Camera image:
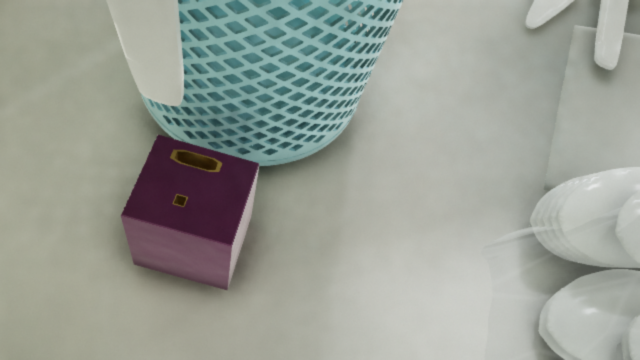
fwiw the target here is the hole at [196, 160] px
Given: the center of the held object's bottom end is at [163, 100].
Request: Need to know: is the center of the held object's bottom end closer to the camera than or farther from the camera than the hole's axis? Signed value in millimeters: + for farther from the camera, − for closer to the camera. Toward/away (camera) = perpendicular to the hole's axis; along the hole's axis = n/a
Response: -3.8
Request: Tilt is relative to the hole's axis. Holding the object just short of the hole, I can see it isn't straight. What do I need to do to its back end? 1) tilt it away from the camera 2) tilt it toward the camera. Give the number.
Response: 1
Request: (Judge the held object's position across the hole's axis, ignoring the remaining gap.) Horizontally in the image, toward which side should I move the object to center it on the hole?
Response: The right.
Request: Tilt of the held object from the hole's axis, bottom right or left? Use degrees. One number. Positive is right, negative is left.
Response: 3
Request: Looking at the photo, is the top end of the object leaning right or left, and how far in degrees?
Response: Left, 3°
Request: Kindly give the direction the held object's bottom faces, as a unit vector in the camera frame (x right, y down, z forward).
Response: [-0.14, 0.33, 0.93]
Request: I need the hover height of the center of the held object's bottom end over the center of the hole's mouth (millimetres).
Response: 32.7
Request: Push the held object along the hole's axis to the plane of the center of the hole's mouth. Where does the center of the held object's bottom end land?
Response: [170, 173]
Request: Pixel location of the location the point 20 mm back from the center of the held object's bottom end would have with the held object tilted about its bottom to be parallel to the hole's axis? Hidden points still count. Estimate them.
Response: [157, 37]
